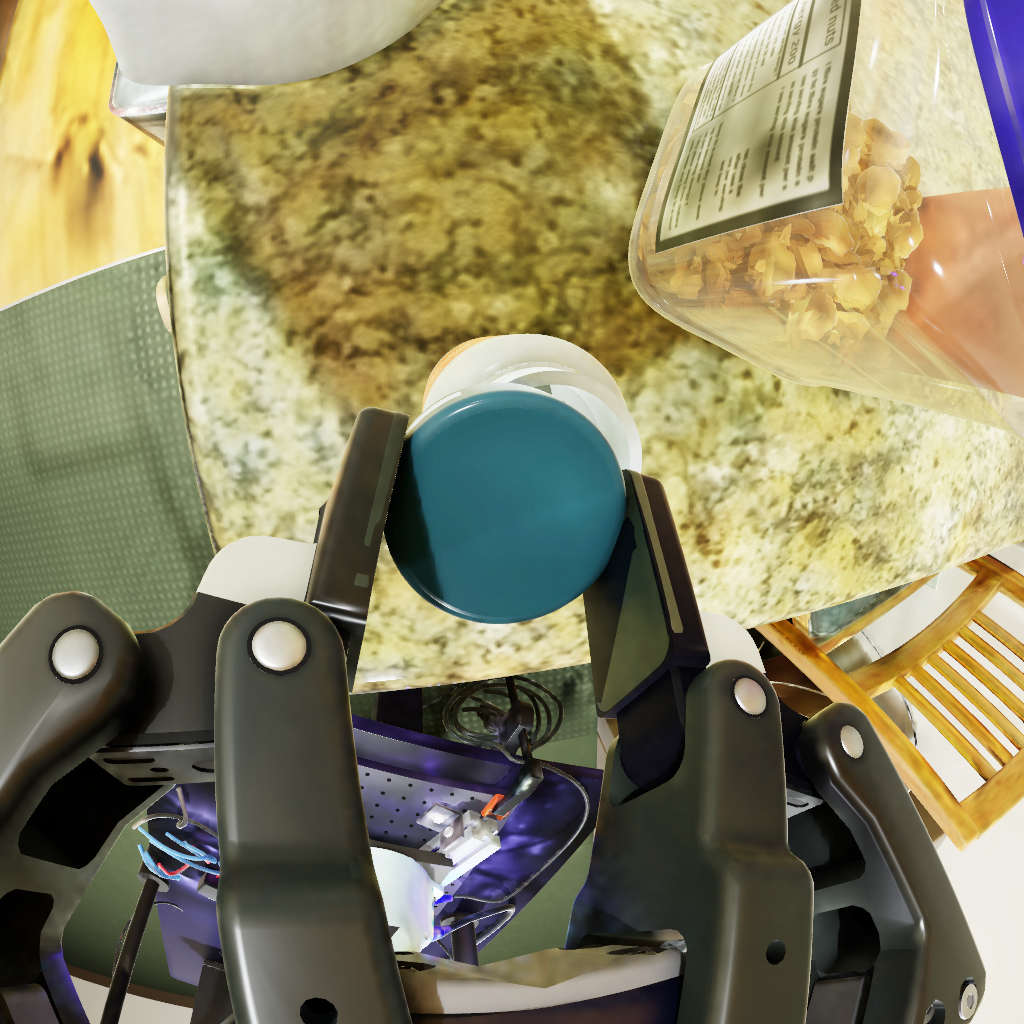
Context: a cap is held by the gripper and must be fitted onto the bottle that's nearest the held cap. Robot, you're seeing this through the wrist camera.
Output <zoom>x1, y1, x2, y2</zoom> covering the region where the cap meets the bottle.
<zoom>160, 190, 690, 720</zoom>
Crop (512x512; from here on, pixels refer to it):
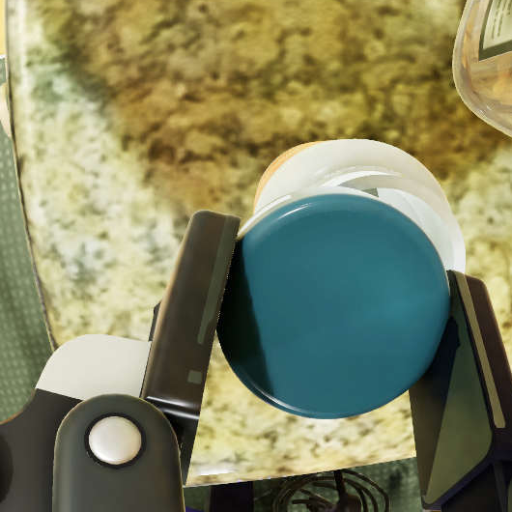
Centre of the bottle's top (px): (379, 267)
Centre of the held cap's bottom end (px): (326, 291)
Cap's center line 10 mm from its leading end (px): (334, 310)
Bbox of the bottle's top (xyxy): [286, 174, 465, 353]
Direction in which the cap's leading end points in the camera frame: [-0.16, -0.33, 0.93]
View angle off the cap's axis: 19 deg
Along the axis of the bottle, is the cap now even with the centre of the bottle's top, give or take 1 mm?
No
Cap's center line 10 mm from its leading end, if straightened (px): (334, 309)
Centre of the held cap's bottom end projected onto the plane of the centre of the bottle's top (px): (322, 284)
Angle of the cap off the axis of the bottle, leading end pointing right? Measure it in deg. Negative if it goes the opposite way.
0
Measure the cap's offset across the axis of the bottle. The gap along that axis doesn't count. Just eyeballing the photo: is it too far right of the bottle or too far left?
It's too far left.
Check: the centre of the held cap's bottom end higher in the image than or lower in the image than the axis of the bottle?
Lower
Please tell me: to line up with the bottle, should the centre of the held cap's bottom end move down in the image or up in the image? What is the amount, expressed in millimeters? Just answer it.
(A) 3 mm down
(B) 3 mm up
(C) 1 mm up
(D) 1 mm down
B
